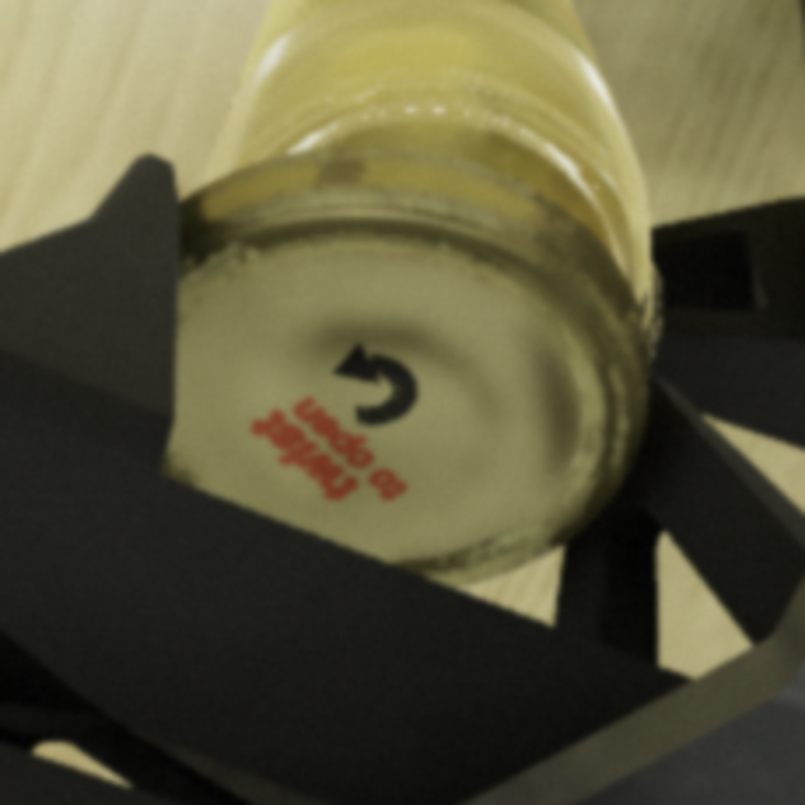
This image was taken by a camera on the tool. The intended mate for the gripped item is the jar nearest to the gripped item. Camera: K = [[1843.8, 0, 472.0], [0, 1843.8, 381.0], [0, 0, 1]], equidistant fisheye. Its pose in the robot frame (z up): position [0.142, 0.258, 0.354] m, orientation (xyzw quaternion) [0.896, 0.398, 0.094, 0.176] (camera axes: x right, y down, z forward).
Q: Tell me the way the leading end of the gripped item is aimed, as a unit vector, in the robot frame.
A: [-0.22, 0.25, -0.94]
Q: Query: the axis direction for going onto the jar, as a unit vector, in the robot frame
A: [0.00, 0.00, -1.00]
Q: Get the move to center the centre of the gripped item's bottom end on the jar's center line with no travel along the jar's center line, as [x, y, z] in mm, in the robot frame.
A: [3.6, 3.7, 0.0]
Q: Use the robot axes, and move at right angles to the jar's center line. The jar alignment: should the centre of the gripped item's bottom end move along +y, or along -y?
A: +y
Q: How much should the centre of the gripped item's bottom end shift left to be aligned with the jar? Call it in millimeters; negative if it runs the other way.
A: -5
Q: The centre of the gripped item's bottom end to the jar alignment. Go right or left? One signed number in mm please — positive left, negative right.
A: -5
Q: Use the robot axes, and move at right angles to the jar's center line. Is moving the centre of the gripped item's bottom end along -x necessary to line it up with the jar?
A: no
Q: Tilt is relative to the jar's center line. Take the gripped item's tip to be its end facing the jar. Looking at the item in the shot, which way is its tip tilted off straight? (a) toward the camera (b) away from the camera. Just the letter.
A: a
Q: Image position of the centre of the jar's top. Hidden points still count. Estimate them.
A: (424, 324)
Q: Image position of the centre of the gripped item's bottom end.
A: (375, 365)
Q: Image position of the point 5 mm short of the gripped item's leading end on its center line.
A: (372, 399)
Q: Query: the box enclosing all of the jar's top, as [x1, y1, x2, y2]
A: [194, 100, 656, 530]
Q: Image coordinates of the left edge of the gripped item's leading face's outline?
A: (105, 355)
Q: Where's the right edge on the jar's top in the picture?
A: (656, 329)
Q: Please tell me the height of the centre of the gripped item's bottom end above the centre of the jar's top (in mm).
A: 12 mm
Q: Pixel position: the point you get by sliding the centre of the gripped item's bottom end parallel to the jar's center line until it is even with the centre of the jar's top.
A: (377, 323)
